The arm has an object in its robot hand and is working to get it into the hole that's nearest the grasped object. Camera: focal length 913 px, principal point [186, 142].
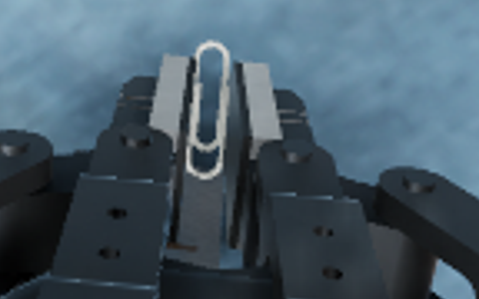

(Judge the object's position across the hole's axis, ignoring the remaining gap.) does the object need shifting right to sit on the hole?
no

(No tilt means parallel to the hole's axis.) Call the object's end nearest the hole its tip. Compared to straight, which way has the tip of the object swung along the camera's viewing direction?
Toward the camera

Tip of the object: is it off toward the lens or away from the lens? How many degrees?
Toward the lens, 18.5°

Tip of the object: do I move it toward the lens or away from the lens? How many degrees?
Away from the lens, 18.5°

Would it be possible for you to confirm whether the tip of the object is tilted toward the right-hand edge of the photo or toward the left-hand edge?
It is tilted toward the right-hand edge.

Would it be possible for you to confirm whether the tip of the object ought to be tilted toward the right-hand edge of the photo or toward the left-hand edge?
It ought to be tilted toward the left-hand edge.
